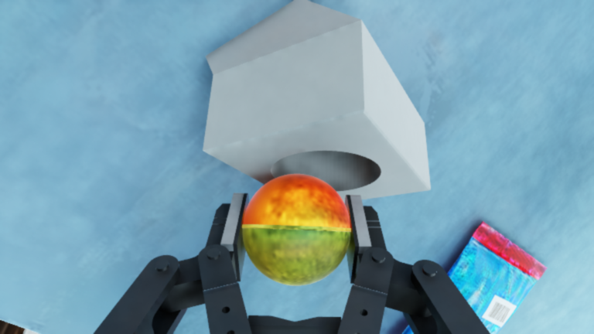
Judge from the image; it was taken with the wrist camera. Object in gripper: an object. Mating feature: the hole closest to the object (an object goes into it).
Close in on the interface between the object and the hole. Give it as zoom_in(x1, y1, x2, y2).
zoom_in(130, 24, 440, 334)
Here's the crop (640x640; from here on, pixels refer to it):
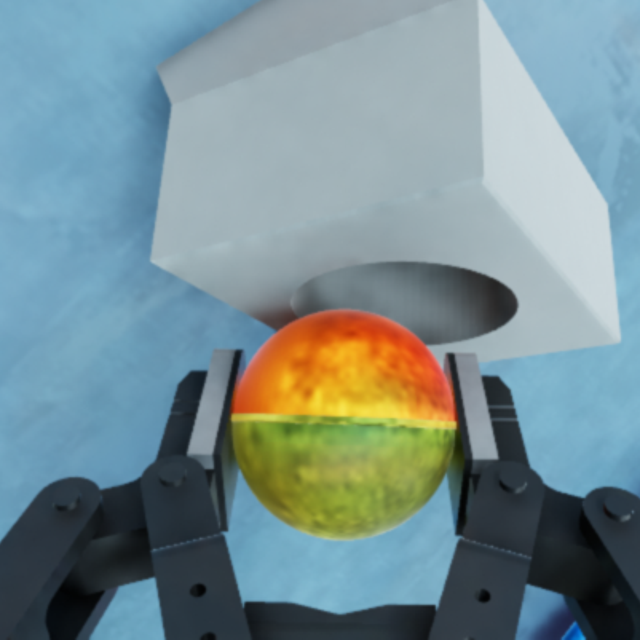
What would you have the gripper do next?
Swing the object's back end 13° to the near side, pivoting on its leading end. Move the object 13 mm right and 3 mm to the far side. Then slide it straight in.
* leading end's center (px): [347, 310]
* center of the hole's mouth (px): [403, 309]
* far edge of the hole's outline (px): [399, 346]
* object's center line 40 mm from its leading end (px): [341, 494]
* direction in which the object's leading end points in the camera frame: [0.04, -0.99, 0.16]
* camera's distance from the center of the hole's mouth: 18.9 cm
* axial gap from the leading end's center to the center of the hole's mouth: 2 mm
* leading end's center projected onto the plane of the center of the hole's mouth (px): [348, 302]
